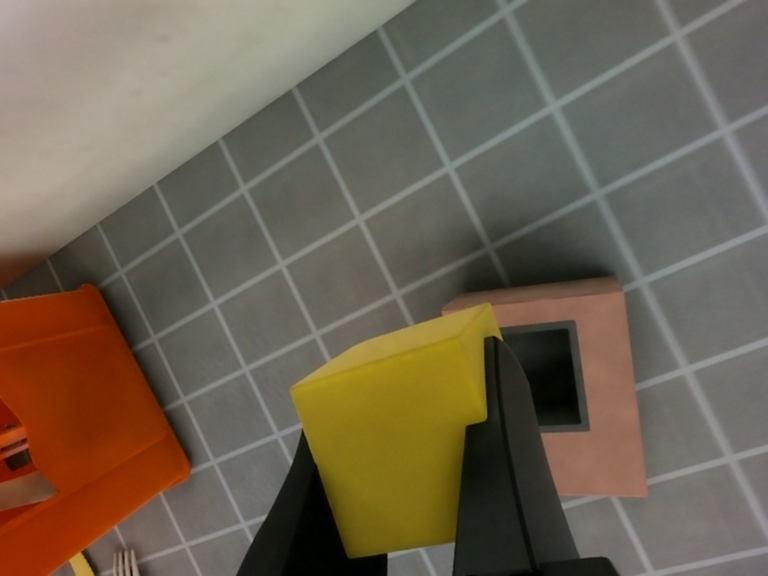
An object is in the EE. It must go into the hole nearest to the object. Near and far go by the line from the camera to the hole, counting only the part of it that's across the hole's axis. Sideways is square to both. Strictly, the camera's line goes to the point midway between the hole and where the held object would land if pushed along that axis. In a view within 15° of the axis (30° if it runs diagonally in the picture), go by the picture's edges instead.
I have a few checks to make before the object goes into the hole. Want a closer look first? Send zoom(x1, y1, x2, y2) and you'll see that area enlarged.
zoom(280, 130, 670, 520)
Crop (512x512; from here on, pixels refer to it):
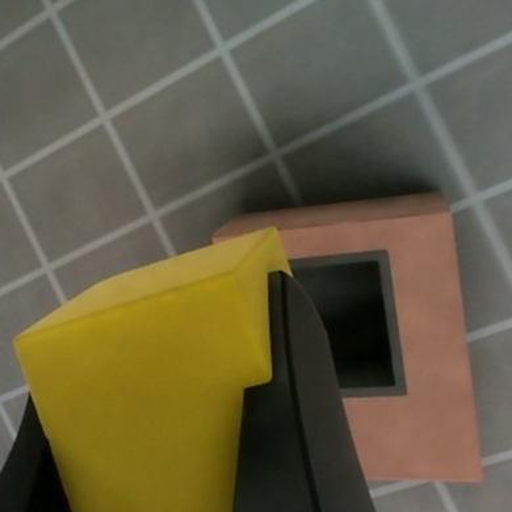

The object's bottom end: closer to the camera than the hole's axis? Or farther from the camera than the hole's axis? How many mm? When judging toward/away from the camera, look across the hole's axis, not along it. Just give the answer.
closer, 14.2 mm

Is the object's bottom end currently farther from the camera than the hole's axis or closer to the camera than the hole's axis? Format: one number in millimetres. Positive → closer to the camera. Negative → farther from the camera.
14.2

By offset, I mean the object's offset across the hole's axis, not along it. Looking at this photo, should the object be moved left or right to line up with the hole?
It should be moved right.

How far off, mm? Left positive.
18.5 mm

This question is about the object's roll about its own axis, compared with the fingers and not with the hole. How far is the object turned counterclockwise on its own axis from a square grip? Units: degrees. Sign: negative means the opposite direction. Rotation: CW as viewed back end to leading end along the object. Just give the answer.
0

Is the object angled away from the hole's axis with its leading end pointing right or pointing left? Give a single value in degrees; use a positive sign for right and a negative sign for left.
1

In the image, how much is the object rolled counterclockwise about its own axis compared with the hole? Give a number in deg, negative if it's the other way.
11
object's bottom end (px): (215, 344)
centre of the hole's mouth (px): (319, 328)
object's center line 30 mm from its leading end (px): (163, 414)
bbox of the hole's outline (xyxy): [248, 260, 395, 391]
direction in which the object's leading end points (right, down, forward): [0.35, -0.15, 0.93]
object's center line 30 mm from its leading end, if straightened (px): (165, 415)
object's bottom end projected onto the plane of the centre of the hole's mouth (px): (278, 254)
